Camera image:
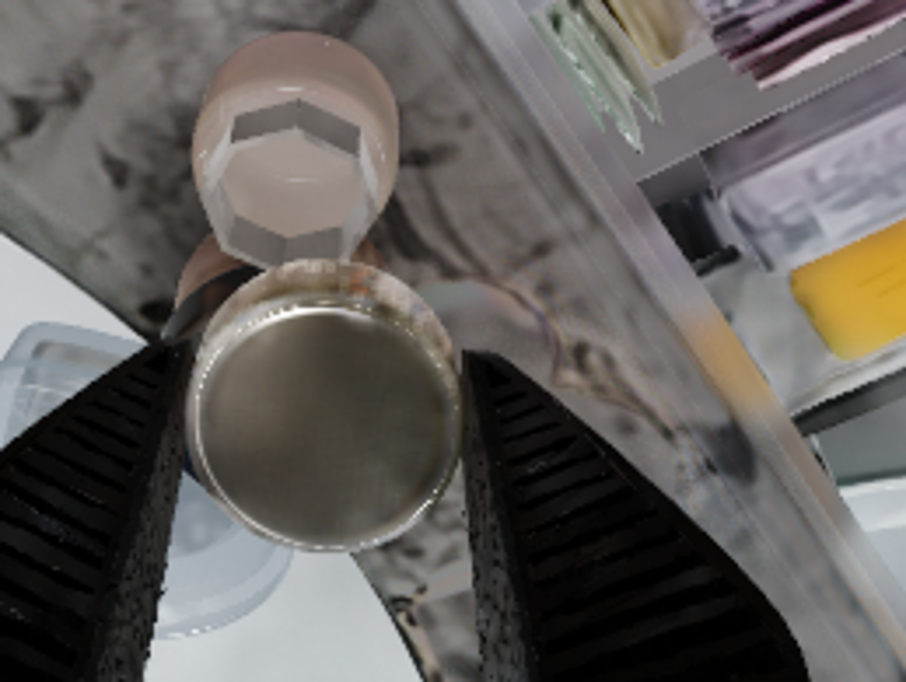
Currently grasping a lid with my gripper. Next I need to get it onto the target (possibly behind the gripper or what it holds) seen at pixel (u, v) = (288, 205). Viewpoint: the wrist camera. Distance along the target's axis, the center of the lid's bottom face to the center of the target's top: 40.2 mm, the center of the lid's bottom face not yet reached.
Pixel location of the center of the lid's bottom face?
[326, 379]
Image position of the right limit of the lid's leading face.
[456, 393]
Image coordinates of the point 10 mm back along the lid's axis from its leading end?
[324, 416]
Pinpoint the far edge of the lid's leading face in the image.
[314, 499]
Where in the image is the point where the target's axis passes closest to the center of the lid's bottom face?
[267, 375]
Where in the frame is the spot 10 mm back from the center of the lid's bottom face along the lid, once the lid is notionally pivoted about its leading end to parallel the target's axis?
[322, 435]
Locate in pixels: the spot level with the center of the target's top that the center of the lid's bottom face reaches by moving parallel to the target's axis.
[336, 208]
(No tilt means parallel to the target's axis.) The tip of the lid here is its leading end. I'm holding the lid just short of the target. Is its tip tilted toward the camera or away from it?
Away from the camera.
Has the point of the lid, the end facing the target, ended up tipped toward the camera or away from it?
Away from it
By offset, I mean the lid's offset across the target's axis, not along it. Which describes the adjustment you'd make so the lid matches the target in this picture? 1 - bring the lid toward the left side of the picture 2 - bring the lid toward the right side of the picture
1
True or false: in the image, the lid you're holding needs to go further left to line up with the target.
True
